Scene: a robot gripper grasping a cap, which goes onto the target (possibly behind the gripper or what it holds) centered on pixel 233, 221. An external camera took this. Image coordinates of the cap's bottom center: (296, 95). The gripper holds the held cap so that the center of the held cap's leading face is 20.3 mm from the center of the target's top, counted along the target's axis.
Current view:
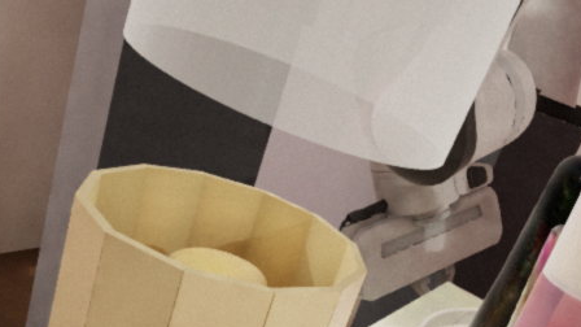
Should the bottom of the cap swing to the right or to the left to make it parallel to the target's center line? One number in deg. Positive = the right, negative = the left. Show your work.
Bottom at (296, 95)
10 mm back along its center line: (320, 29)
If it were straight, that would be at (317, 28)
The difference has a component of 3.2 px to the right
At about 7.15 px/mm, that's 3.2 / 7.15 = 0.4 mm
Its tail end leans asin(0.4 / 10) = 2° that way, so its bottom points to the left
So: 2
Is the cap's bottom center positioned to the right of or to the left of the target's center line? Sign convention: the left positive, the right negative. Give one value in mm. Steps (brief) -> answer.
Bottom at (296, 95), target at (233, 221)
Gap along the axis ≈ 20.3 mm
Pushed straight on, it lands at (257, 217)
Its miss has a component of 22.4 px to the right
Scale that way ≈ 6.61 px/mm
Offset = 22.4 / 6.61 = 3.4 mm
So: -3.4
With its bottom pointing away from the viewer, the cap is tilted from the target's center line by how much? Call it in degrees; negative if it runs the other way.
2
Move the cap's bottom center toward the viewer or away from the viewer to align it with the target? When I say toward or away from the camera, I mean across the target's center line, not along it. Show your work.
Bottom at (296, 95), target at (233, 221)
Gap along the axis ≈ 20.3 mm
Pushed straight on, it lands at (257, 217)
Its miss has a component of 11.3 px away from the viewer
Scale that way ≈ 2.14 px/mm
Offset = 11.3 / 2.14 = 5.3 mm
So: Toward
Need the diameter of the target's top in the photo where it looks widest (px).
299 px
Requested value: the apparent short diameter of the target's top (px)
101 px
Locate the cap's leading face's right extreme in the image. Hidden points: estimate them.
(441, 156)
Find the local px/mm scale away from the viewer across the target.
2.3
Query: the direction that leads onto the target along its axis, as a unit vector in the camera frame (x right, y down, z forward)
[-0.36, 0.87, 0.34]
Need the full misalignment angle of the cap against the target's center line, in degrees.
3°
